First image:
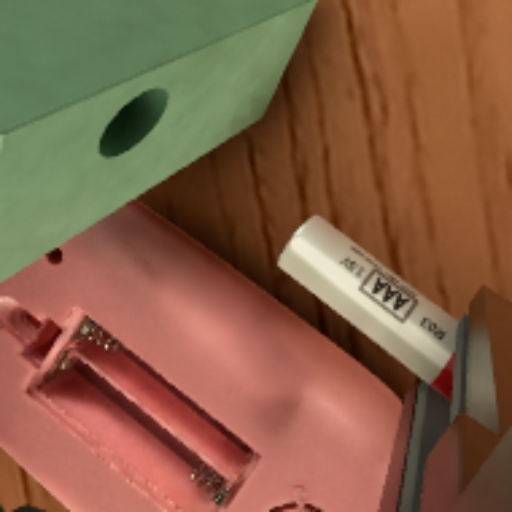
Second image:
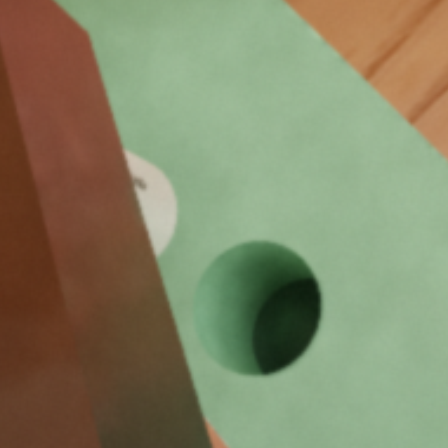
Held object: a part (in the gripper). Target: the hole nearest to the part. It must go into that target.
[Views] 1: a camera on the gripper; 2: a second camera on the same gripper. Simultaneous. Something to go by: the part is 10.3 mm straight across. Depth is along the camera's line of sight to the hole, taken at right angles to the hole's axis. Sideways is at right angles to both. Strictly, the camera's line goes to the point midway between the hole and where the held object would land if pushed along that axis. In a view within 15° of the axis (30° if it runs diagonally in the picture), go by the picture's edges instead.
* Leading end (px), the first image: [297, 239]
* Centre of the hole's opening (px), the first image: [134, 122]
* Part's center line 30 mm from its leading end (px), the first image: [443, 352]
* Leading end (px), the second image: [126, 215]
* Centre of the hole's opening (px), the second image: [256, 307]
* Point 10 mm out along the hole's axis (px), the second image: [227, 290]
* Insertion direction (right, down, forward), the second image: [0.34, 0.34, 0.88]
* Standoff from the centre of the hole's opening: 33.8 mm
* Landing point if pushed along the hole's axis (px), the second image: [242, 285]
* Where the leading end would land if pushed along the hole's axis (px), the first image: [147, 117]
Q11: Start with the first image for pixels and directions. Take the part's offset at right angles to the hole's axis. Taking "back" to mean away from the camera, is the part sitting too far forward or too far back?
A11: too far back
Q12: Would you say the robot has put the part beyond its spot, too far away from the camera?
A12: Yes
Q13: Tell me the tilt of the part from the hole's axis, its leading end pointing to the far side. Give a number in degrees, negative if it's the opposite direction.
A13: 3.1
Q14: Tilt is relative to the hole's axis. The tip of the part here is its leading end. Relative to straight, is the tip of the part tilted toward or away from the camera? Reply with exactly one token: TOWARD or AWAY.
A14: AWAY
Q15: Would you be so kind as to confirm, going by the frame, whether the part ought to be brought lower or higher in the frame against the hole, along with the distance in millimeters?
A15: Lower, 1.9 mm
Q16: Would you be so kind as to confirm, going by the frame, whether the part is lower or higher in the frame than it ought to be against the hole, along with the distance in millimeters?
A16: Higher, 1.9 mm
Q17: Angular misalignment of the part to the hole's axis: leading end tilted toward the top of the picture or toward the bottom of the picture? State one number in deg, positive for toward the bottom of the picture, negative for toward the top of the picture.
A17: 1.2
